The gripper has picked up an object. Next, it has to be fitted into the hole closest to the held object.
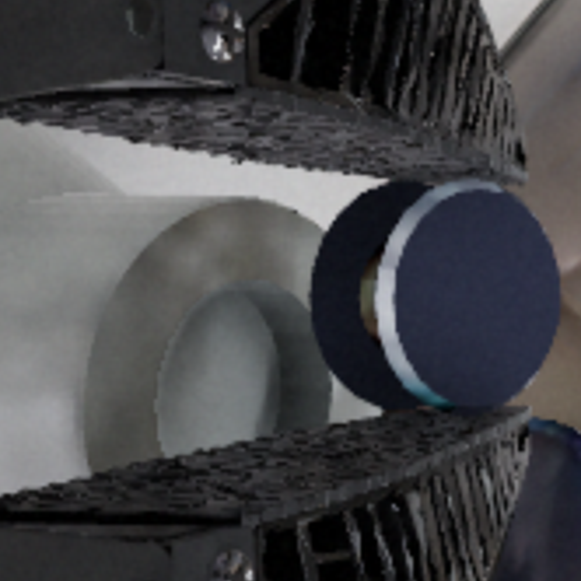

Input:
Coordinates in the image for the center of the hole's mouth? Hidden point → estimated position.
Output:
(249, 397)
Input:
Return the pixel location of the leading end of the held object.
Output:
(399, 295)
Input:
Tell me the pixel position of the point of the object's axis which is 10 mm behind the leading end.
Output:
(461, 297)
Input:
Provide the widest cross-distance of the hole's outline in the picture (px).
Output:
238 px
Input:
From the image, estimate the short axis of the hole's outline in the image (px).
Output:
175 px
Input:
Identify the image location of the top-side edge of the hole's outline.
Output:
(257, 278)
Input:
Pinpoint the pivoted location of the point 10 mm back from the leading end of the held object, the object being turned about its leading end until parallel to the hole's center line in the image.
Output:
(474, 298)
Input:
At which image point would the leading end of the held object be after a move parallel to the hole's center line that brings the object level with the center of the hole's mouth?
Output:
(267, 290)
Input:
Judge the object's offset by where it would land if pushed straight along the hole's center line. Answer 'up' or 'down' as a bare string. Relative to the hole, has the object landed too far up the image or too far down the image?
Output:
up
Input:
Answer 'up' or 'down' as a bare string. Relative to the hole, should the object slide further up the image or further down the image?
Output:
down
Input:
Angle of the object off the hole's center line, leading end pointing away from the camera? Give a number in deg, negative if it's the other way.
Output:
11
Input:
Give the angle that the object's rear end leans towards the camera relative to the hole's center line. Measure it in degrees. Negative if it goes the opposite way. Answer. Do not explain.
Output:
11
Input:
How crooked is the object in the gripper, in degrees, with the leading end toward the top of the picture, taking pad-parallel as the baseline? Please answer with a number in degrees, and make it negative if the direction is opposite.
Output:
1
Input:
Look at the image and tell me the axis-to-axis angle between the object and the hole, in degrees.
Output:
11 degrees
